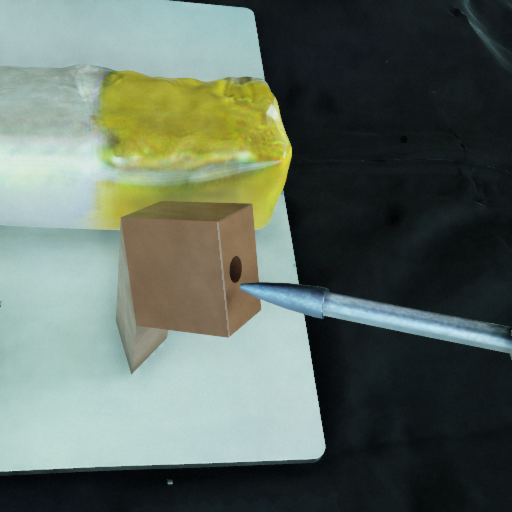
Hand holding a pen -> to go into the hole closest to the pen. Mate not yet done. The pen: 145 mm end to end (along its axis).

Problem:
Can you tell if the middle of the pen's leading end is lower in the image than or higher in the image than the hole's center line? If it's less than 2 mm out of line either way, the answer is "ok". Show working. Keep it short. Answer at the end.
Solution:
Leading end at [240, 286], hole at [235, 269]
Gap along the axis ≈ 2.8 mm
Pushed straight in, it lands at [233, 285]
Its miss has a component of 16.5 px toward the bottom of the picture
Scale that way ≈ 2.96 px/mm
Offset = 16.5 / 2.96 = 5.6 mm
So: lower

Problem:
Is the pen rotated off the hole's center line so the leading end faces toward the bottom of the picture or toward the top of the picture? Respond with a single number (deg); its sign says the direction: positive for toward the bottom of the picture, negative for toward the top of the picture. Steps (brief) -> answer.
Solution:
Leading end at [240, 286]
50 mm back along its center line: [388, 316]
If it were straight, that would be at [386, 299]
The difference has a component of 16.5 px toward the bottom of the picture
At about 3.25 px/mm, that's 16.5 / 3.25 = 5.1 mm
Its back end leans asin(5.1 / 50) = 6° that way, so its leading end points toward the top of the picture
So: -6

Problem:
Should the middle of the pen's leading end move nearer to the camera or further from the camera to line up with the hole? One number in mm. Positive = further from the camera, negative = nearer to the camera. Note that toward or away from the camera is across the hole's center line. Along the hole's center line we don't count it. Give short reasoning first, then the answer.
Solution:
Leading end at [240, 286], hole at [235, 269]
Gap along the axis ≈ 2.8 mm
Pushed straight in, it lands at [233, 285]
Its miss has a component of 0.9 px nearer to the camera
Scale that way ≈ 1.38 px/mm
Offset = 0.9 / 1.38 = 0.7 mm
So: 0.7

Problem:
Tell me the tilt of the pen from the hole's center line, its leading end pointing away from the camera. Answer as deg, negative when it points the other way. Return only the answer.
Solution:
-8
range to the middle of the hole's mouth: 22.7 cm
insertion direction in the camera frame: [-0.90, -0.06, 0.44]
